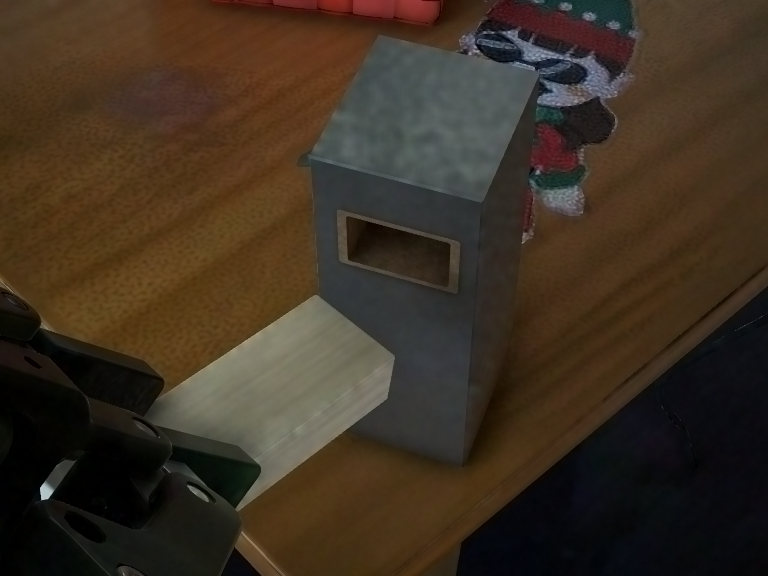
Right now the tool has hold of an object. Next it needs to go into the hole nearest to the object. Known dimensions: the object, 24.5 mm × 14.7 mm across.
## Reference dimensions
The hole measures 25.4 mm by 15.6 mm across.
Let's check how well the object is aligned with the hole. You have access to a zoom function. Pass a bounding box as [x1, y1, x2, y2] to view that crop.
[120, 90, 590, 560]
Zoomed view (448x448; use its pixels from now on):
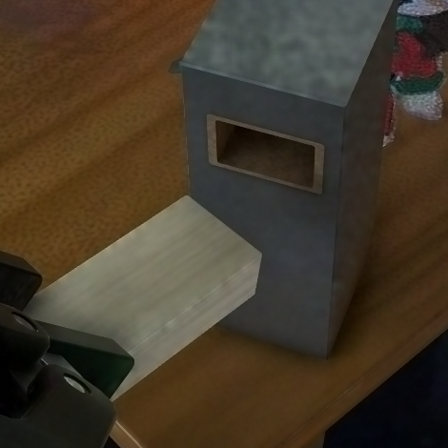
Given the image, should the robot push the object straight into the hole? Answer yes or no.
No. Tilt the object's back end 24.3 degrees right, pivoting on its leading end. Twist it 3.7 degrees counterclockwise, as seen from its back end. Shift the object 2.4 mm toward the camera. Then guide it straight in.
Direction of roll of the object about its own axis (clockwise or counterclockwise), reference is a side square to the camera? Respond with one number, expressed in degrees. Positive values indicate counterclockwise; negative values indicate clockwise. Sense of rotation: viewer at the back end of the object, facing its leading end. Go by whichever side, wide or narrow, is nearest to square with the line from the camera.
29.0
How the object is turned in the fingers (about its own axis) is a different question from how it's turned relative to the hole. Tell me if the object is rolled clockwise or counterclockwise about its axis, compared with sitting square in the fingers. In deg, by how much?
0.8 degrees clockwise
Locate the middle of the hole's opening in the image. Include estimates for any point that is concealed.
x=264, y=154
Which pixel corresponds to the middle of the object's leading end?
x=221, y=243
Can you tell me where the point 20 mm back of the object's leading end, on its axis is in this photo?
x=159, y=287
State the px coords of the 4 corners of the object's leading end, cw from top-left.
x=187, y=193, x=263, y=253, x=255, y=294, x=182, y=235
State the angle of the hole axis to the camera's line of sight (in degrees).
51.4
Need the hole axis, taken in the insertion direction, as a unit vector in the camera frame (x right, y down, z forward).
[0.35, -0.72, 0.60]
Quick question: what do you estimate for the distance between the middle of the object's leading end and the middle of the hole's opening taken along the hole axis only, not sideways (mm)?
27.7
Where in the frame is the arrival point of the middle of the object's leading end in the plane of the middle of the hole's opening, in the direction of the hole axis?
x=262, y=160
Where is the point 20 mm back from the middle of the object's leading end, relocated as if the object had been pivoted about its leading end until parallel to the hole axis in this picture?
x=189, y=310
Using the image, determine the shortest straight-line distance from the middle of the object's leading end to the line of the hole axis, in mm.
2.4
